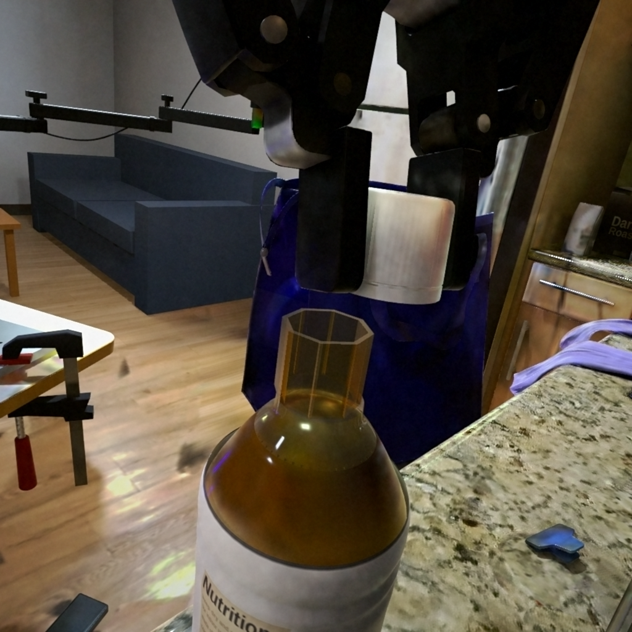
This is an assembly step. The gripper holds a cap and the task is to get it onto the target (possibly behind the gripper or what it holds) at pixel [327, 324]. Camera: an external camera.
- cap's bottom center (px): (382,287)
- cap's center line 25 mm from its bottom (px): (399,192)
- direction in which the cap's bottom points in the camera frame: [-0.14, 0.95, 0.28]
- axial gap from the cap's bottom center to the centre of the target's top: 0.012 m
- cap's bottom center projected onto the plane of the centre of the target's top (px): (375,328)
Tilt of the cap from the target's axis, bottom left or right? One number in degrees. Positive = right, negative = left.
1
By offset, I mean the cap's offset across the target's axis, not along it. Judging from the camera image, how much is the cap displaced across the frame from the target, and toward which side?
13 mm toward the right
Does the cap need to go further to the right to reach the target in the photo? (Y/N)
N
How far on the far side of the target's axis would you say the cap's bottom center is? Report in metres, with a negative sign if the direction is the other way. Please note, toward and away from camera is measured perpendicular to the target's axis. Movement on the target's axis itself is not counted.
0.004
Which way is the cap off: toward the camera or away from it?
Away from the camera, 4 mm.
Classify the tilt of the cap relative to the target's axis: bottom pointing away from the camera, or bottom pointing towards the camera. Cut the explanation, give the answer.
towards
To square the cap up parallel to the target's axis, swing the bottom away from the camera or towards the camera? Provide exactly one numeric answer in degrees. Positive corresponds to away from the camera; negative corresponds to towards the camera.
5
